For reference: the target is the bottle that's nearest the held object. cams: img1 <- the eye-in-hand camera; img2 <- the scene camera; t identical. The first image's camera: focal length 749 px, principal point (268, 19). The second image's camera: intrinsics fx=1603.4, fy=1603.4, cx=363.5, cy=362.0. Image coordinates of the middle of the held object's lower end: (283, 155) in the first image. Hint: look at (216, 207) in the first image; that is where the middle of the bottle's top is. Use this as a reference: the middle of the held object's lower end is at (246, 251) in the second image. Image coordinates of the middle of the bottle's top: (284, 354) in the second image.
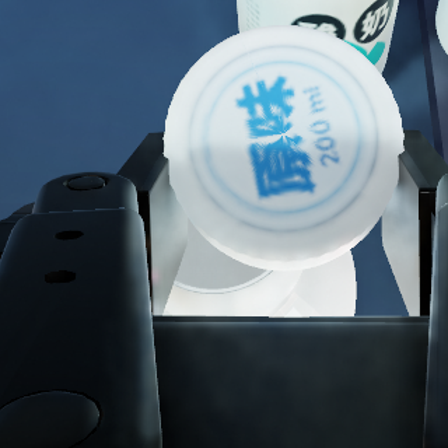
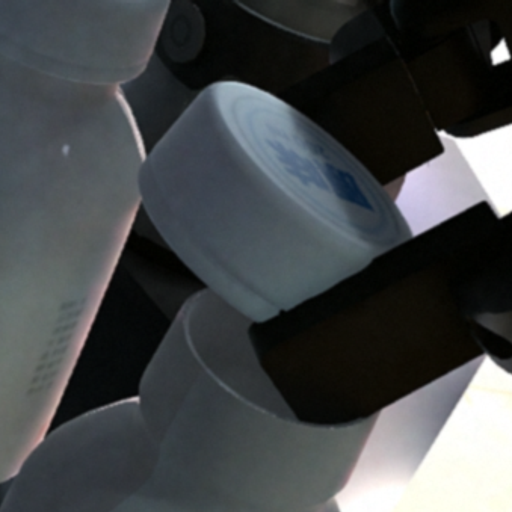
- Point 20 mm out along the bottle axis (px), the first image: (208, 158)
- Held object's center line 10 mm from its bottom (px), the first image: (283, 143)
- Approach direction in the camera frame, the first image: [0.01, 0.61, 0.80]
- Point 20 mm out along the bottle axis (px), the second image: (341, 247)
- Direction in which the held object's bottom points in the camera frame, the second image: [-0.64, 0.68, 0.36]
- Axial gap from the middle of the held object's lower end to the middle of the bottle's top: 8.5 mm
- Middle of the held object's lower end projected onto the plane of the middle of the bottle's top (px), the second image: (224, 295)
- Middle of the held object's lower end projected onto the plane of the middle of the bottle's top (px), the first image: (283, 176)
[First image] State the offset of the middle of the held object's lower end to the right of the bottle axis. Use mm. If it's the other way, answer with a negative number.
12.9
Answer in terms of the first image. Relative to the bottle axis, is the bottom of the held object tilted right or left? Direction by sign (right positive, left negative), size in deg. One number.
2
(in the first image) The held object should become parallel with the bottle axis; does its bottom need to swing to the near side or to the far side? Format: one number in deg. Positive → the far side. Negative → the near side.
-15
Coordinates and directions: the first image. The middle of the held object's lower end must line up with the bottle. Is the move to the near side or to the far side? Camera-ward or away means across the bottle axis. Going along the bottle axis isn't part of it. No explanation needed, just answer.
Near side
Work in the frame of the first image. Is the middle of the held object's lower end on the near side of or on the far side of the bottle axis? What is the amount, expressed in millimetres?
5.3 mm to the far side
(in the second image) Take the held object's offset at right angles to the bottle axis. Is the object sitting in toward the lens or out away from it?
out
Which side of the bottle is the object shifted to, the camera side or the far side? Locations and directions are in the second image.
The far side, 7.3 mm.
